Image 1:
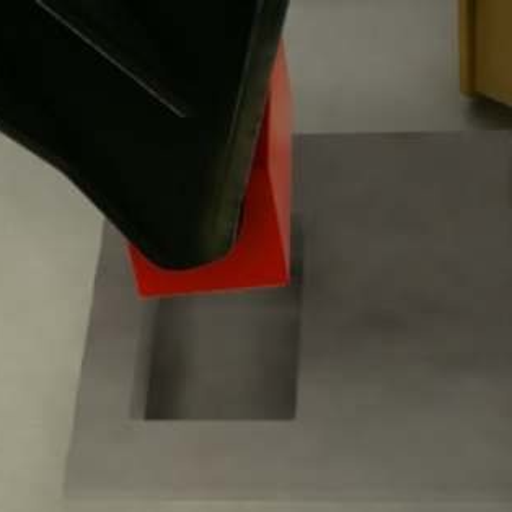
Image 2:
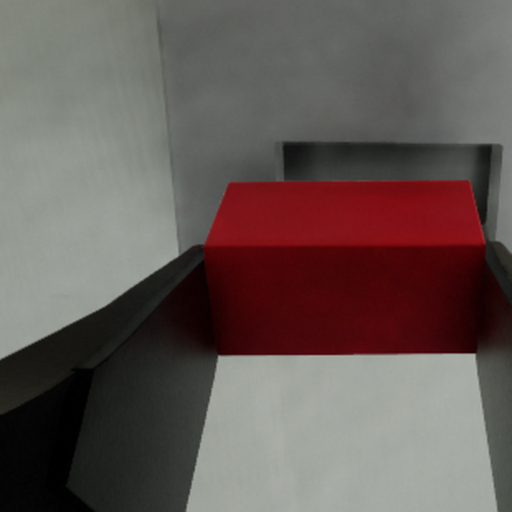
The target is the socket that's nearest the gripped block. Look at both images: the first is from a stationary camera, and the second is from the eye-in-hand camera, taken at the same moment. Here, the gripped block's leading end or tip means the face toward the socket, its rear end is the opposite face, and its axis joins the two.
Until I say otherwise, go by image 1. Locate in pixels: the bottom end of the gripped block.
[219, 196]
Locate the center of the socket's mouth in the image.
[220, 312]
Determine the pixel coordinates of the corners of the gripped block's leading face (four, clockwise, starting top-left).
[157, 116], [293, 101], [289, 286], [139, 300]
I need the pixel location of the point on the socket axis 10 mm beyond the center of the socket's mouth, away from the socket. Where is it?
[217, 269]
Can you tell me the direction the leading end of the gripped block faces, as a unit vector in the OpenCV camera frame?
[0.19, 0.73, 0.65]
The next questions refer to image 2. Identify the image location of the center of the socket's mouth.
[387, 198]
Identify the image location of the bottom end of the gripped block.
[350, 231]
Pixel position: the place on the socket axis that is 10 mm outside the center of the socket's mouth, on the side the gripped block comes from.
[388, 215]
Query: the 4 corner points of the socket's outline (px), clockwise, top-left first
[274, 141], [503, 144], [494, 251], [278, 249]
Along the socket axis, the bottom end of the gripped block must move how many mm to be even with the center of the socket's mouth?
19 mm
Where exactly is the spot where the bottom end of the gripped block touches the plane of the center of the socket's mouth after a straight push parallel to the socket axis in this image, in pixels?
[353, 195]
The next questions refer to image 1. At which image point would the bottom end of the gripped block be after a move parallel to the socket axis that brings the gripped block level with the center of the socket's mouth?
[226, 280]
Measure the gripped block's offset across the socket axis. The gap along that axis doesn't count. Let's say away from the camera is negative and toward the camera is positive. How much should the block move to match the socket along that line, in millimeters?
+8 mm
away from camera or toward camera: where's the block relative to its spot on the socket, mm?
away from camera, 8 mm
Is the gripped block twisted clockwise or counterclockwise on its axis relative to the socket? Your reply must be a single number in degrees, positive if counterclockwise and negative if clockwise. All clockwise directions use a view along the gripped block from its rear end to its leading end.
1.4
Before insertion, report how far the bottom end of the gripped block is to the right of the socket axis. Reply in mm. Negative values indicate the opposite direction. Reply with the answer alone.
2
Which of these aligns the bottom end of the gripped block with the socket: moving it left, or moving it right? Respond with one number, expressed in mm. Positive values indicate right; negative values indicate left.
-2
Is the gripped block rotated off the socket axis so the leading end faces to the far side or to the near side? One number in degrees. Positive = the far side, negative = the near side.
-0.7
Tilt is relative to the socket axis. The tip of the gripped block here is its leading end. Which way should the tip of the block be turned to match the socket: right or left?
Left
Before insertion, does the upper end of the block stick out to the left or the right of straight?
left
